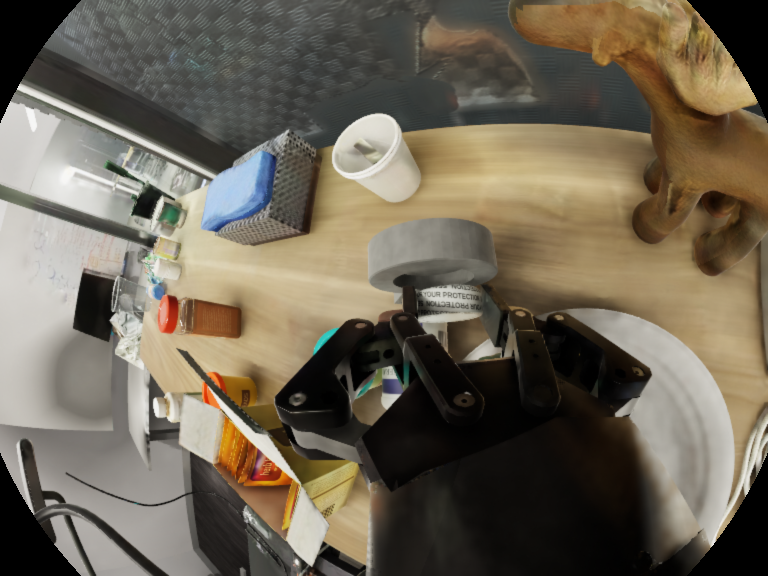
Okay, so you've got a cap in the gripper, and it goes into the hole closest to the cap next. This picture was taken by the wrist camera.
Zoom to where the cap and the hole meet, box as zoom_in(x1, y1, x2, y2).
zoom_in(350, 210, 520, 380)
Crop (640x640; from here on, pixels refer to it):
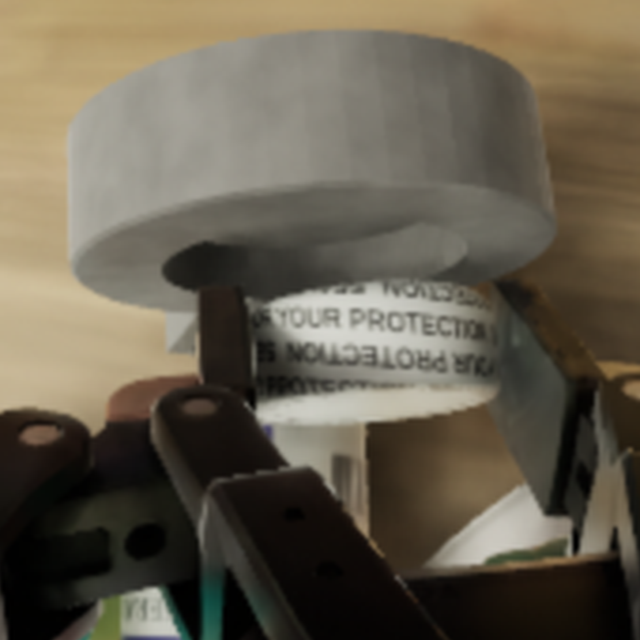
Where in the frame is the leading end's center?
[366, 310]
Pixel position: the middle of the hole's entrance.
[314, 264]
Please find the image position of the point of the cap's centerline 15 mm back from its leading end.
[374, 405]
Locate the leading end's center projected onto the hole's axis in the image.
[317, 299]
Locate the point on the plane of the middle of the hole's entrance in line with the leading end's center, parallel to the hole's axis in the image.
[363, 277]
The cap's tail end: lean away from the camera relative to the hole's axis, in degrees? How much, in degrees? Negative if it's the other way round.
-1.2
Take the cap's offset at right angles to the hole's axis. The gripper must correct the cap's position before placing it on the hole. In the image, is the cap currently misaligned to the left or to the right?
To the right
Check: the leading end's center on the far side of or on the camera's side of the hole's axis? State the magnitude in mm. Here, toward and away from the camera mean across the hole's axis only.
Unclear from this view: probably between 5 mm to the far side and 15 mm to the far side. A closer look or another angle would help.
